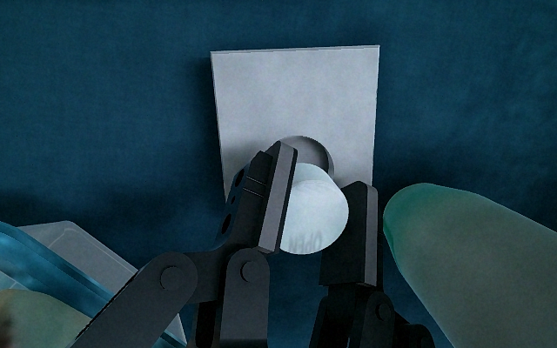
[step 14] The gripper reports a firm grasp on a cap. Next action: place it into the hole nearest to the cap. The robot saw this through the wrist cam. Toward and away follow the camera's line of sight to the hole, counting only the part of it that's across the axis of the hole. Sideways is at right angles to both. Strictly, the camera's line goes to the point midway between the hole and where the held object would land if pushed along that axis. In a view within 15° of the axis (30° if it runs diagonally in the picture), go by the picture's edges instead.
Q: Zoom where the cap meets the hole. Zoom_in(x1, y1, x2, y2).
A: zoom_in(210, 100, 380, 270)
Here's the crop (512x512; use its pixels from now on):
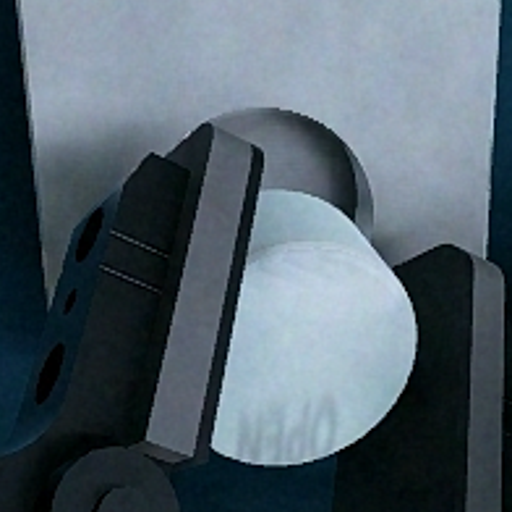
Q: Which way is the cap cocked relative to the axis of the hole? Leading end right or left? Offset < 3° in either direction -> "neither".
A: Left
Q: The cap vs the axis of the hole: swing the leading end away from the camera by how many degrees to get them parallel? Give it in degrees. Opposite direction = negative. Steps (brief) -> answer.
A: If it were straight, the cap would be seen about 24° from end-on
It's seen about 32° from end-on
Its back end leans 32 - 24 = 8° away from the camera, so its leading end points towards the camera
Answer: 8
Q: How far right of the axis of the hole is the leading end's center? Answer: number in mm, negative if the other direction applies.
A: -3.1
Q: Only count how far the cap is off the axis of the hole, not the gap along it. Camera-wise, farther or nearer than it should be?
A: Farther
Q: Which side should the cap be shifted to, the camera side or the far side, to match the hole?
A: The camera side, 5.3 mm.
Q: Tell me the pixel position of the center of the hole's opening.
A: [258, 224]
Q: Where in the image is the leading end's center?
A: [262, 297]
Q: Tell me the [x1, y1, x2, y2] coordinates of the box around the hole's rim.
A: [140, 108, 373, 332]
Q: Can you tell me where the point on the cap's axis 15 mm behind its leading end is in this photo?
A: [295, 357]
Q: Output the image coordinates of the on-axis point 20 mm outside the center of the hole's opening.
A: [280, 275]
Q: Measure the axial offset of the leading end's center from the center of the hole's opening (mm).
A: 12.2 mm
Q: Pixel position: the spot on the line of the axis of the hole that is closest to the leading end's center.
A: [270, 253]
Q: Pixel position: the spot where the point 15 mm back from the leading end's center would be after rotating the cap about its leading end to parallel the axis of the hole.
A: [280, 347]
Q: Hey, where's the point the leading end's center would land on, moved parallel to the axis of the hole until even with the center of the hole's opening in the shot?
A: [250, 265]
